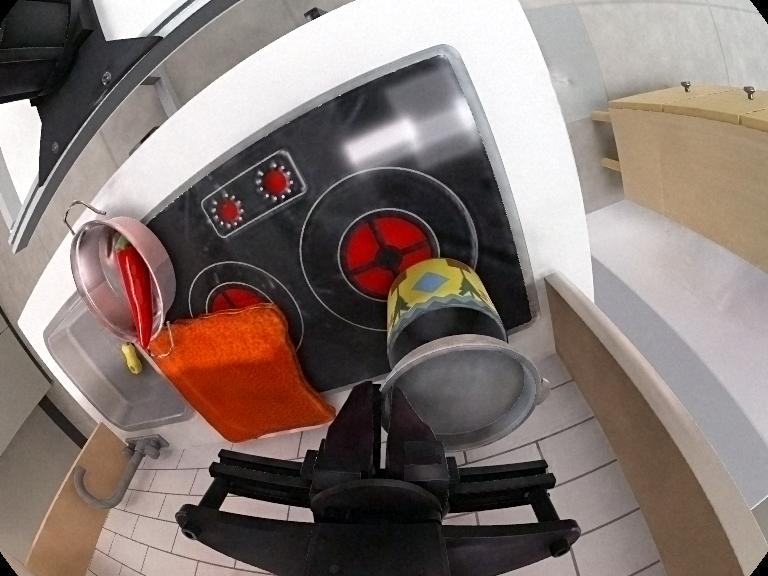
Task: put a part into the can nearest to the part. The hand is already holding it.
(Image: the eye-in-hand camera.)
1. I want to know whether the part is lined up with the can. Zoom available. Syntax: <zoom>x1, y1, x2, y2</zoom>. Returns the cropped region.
<zoom>250, 180, 560, 490</zoom>
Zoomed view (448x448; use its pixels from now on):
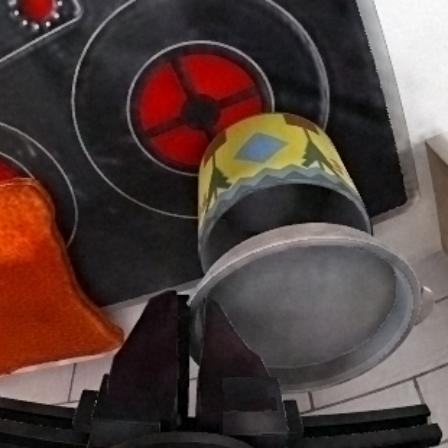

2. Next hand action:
Move the part 12 mm to the far side. Then slide it straight in.
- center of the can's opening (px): (287, 254)
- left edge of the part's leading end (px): (199, 323)
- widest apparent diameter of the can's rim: 166 px
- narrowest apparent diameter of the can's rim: 122 px
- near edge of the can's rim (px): (272, 186)
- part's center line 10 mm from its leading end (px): (304, 331)
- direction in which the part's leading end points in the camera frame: [0.03, -0.49, 0.87]
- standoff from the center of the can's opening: 35 mm
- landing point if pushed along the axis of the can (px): (282, 227)
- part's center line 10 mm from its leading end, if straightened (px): (305, 331)
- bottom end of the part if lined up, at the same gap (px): (304, 330)
